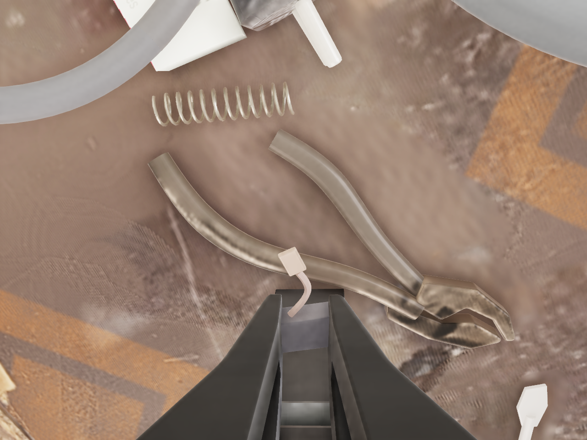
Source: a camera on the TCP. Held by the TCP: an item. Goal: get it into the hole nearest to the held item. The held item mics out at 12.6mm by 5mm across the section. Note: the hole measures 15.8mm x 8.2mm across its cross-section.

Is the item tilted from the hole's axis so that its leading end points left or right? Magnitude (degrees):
right, 0.4°
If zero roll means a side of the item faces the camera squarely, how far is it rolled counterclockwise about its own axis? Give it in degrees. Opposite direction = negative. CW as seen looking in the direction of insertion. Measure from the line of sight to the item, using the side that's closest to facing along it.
7.4
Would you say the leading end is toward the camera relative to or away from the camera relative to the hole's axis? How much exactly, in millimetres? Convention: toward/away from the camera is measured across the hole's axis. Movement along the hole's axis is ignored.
toward, 0.3 mm
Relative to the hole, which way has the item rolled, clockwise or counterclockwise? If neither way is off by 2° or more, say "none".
counterclockwise
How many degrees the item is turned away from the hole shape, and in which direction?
10.2° counterclockwise
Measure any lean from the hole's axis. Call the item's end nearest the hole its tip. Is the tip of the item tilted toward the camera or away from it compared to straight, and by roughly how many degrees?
Away from the camera, 16.5°
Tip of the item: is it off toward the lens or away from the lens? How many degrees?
Away from the lens, 16.5°
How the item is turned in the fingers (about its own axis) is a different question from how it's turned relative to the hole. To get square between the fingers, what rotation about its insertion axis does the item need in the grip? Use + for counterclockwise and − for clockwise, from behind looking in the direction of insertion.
-8.9°
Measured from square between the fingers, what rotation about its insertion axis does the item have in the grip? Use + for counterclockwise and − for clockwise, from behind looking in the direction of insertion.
8.9°
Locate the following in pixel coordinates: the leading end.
(305, 342)
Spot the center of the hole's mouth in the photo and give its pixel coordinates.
(308, 413)
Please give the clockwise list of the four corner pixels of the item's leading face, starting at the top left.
(278, 337), (328, 330), (332, 346), (280, 354)
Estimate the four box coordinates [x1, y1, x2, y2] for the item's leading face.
[278, 330, 332, 354]
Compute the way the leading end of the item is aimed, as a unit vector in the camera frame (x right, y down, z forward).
[0.04, 0.81, 0.58]
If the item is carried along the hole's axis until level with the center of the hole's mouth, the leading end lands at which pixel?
(307, 414)
